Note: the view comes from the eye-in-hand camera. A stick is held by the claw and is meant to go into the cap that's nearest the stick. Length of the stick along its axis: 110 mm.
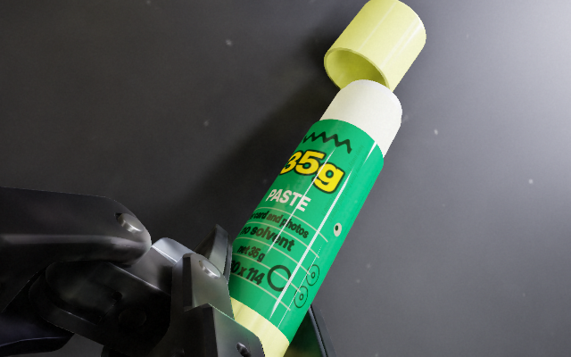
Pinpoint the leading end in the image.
[371, 104]
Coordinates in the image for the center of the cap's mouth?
[355, 77]
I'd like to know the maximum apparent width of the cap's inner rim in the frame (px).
70
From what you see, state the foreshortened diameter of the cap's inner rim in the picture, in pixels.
39
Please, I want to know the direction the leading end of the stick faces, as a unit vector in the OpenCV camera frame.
[0.48, -0.73, 0.48]
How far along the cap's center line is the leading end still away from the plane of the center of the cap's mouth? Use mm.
6.0 mm
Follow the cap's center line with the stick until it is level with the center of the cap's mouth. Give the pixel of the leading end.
[379, 93]
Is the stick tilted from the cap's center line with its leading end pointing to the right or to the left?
left
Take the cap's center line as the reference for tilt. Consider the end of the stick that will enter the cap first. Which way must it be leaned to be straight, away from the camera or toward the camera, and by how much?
Toward the camera, 12°
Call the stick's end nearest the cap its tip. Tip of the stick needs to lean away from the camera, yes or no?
No
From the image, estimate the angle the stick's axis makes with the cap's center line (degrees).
13
